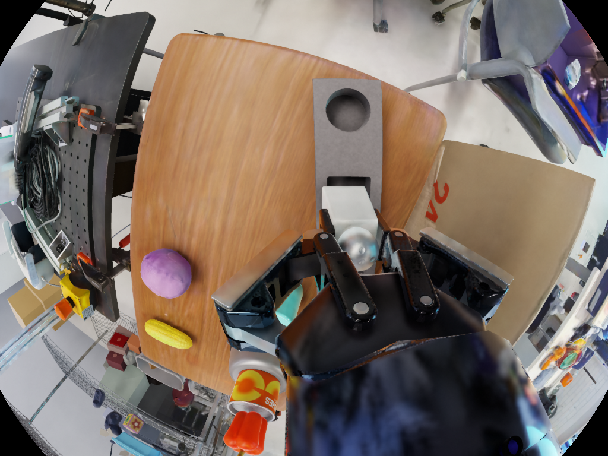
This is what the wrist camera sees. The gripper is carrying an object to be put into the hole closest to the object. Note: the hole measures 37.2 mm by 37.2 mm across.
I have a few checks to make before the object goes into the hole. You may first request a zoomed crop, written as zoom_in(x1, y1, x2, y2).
zoom_in(270, 150, 390, 270)
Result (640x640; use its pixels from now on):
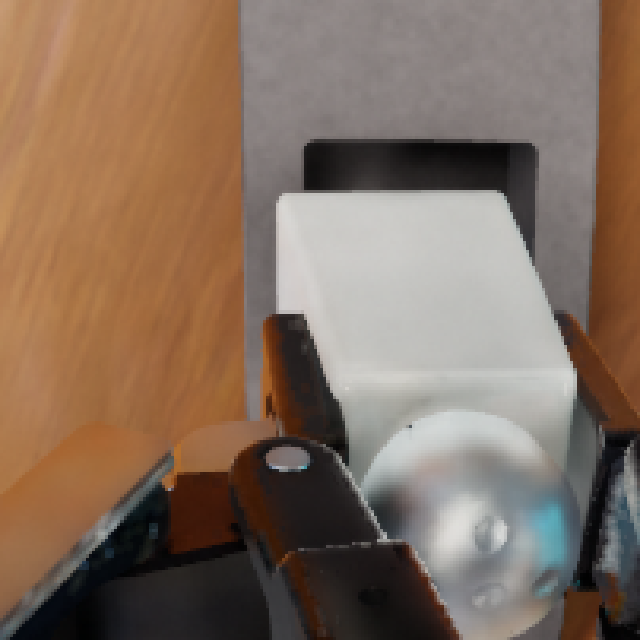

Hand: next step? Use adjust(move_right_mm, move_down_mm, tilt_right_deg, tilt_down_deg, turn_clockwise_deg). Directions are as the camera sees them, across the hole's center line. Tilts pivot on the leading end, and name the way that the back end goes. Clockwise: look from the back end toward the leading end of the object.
adjust(5.3, -5.6, -4, -9, 0)

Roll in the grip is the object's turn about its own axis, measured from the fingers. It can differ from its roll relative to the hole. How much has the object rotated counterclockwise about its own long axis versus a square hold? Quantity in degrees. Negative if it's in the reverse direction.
1
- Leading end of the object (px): (388, 295)
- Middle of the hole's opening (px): (420, 256)
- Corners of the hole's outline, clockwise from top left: (303, 140), (538, 142), (528, 367), (304, 367)
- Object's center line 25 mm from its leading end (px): (412, 365)
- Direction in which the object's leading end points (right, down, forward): [0.01, -0.48, 0.88]
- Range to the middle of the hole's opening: 20.4 cm

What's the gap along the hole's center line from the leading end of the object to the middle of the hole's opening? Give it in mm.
Can't tell exactly when looking along the axis: probably 0 to 20 mm. A look from the side would help.
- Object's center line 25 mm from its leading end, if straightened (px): (402, 339)
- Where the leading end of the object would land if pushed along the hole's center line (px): (386, 289)
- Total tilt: 10°
